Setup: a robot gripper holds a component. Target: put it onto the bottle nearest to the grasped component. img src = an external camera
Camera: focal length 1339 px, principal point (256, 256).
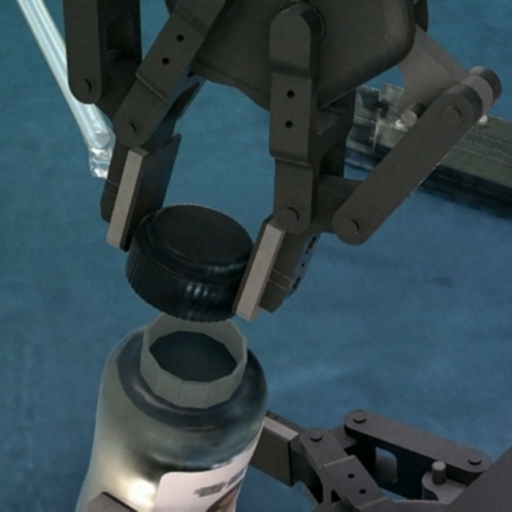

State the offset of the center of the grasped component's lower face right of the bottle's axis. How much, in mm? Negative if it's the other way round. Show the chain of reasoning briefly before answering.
Leading end at (187, 282), bottle at (195, 344)
Gap along the axis ≈ 27.4 mm
Pushed straight on, it lands at (175, 337)
Its miss has a component of 21.2 px left
Scale that way ≈ 2.96 px/mm
Offset = 21.2 / 2.96 = 7.2 mm
=> -7.2
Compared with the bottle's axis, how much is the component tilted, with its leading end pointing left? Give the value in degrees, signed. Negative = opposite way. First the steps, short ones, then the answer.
Leading end at (187, 282)
20 mm back along its center line: (202, 232)
If it were straight, that would be at (196, 239)
The difference has a component of 4.7 px right
At about 3.18 px/mm, that's 4.7 / 3.18 = 1.5 mm
Its upper end leans asin(1.5 / 20) = 4° that way, so its leading end points left
=> +4
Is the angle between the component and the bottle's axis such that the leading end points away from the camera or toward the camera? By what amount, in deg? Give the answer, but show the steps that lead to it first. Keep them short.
Leading end at (187, 282)
20 mm back along its center line: (202, 232)
If it were straight, that would be at (196, 239)
The difference has a component of 8.6 px away from the camera
At about 2.22 px/mm, that's 8.6 / 2.22 = 3.9 mm
Its upper end leans asin(3.9 / 20) = 11° that way, so its leading end points toward the camera
=> Toward, 11 deg
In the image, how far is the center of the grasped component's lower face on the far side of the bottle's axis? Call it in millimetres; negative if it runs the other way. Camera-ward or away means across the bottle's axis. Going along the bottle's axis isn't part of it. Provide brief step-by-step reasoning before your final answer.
Leading end at (187, 282), bottle at (195, 344)
Gap along the axis ≈ 27.4 mm
Pushed straight on, it lands at (175, 337)
Its miss has a component of 2.7 px away from the camera
Scale that way ≈ 2.23 px/mm
Offset = 2.7 / 2.23 = 1.2 mm
=> +1.2
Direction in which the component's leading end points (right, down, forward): [-0.27, 0.79, 0.55]
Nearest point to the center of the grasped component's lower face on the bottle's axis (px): (208, 289)
